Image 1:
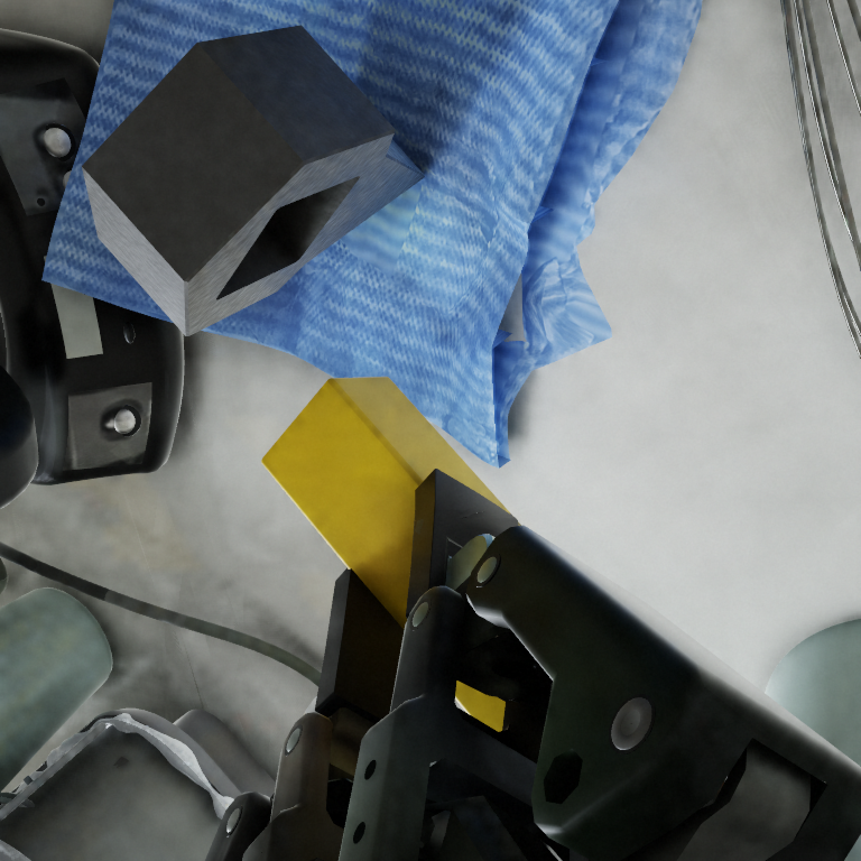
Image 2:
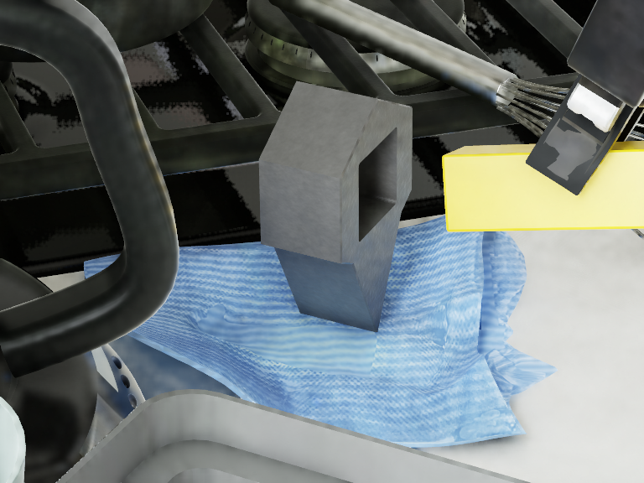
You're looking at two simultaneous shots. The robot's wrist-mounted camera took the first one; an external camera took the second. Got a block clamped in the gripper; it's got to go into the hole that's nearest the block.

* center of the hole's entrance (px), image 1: (288, 237)
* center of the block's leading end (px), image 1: (325, 416)
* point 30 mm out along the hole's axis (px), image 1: (374, 333)
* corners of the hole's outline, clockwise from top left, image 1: (277, 208), (362, 174), (298, 261), (214, 301)
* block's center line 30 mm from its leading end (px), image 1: (407, 512)
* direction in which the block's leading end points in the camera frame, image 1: [-0.64, -0.72, 0.26]
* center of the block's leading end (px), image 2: (454, 188)
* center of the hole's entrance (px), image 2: (378, 184)
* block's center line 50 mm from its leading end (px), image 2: (594, 185)
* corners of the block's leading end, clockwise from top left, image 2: (440, 155), (463, 145), (468, 221), (445, 232)
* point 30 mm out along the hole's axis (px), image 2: (453, 201)
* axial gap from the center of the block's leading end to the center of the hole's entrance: 36.9 mm
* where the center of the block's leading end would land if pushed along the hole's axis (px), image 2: (359, 166)
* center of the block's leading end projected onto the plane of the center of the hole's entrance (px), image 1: (219, 297)
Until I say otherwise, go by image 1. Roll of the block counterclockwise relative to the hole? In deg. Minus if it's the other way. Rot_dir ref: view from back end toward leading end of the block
-19
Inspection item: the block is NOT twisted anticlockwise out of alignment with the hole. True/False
True
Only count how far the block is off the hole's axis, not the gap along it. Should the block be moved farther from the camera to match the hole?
Yes
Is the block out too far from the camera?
No
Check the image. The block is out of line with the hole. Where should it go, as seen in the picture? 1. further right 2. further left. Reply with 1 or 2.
1
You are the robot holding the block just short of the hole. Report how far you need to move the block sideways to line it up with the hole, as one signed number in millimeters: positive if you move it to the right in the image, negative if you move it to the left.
+21.4 mm
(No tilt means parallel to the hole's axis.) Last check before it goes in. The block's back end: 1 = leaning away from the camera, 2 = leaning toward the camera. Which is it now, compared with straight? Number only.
2
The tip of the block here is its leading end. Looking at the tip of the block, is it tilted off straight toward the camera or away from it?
Away
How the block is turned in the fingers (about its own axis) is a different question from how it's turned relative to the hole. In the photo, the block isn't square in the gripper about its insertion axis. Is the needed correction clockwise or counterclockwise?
Counterclockwise
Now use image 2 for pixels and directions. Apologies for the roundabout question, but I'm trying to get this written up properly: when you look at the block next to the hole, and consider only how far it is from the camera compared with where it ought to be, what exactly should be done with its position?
Move it farther from the camera
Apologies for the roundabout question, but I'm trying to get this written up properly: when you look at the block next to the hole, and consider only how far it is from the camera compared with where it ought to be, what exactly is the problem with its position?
It's too close to the camera
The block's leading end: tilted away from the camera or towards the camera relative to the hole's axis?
towards
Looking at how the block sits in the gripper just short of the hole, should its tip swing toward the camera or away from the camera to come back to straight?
Its tip should swing 2° away from the camera.
